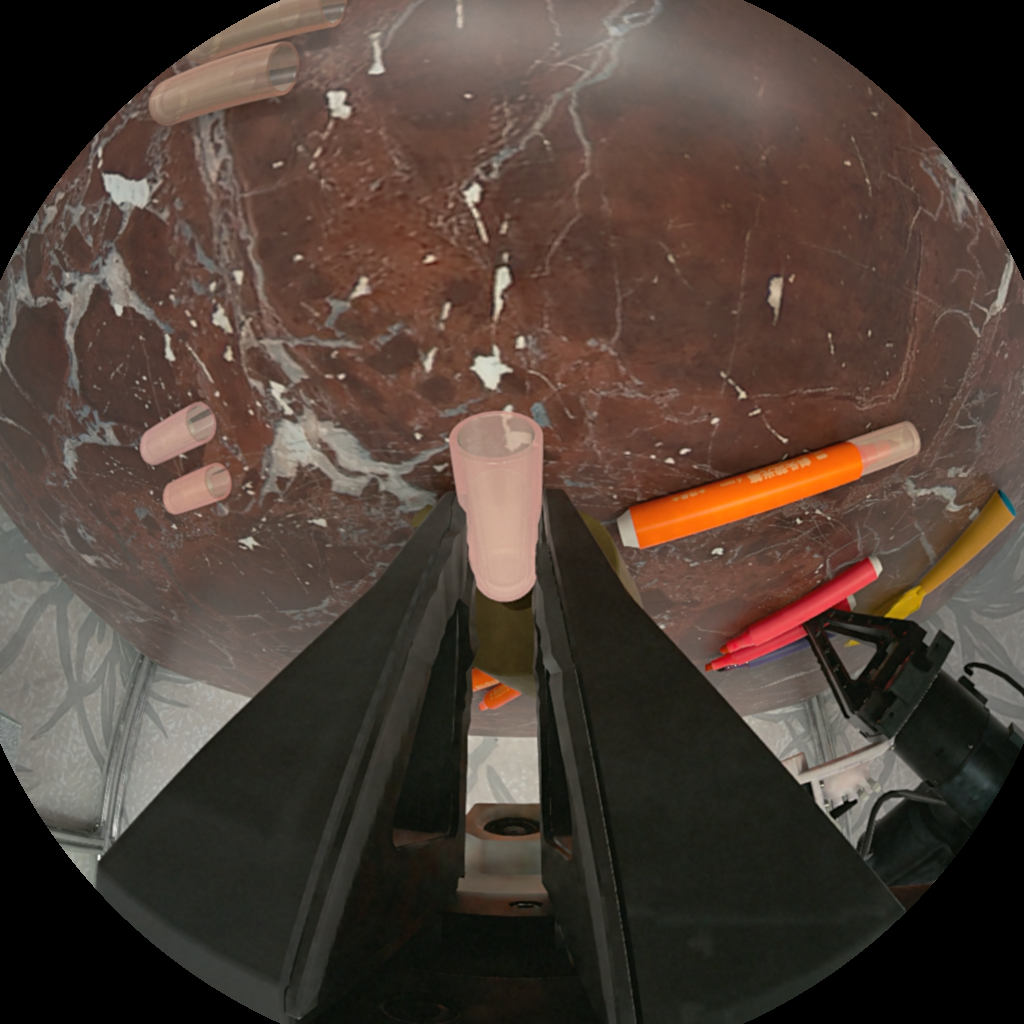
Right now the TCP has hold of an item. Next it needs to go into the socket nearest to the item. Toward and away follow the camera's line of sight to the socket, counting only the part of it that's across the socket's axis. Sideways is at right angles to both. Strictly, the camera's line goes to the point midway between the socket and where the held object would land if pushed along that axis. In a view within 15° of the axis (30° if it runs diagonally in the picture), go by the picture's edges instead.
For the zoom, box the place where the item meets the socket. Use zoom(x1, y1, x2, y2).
zoom(220, 380, 600, 760)
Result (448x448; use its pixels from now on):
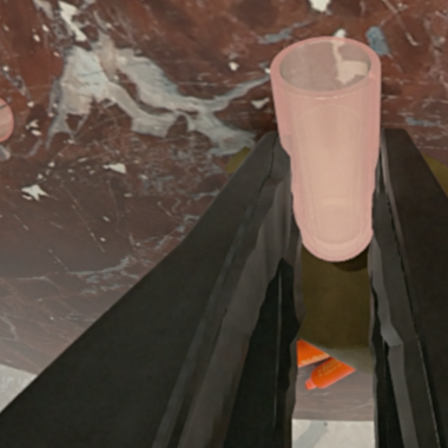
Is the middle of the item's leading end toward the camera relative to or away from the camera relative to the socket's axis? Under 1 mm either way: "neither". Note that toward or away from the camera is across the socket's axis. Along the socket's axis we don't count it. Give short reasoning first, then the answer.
Leading end at (336, 228), socket at (357, 237)
Gap along the axis ≈ 9.5 mm
Pushed straight in, it lands at (359, 252)
Its miss has a component of 11.3 px toward the camera
Scale that way ≈ 3.76 px/mm
Offset = 11.3 / 3.76 = 3.0 mm
Answer: toward
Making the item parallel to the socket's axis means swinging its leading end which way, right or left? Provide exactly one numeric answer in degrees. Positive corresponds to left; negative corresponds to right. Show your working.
Leading end at (336, 228)
30 mm back along its center line: (327, 98)
If it were straight, that would be at (235, 121)
The difference has a component of 81.4 px right
At about 7.15 px/mm, that's 81.4 / 7.15 = 11.4 mm
Its back end leans asin(11.4 / 30) = 22° that way, so its leading end points left
Answer: -22
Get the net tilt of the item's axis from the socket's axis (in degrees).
27°
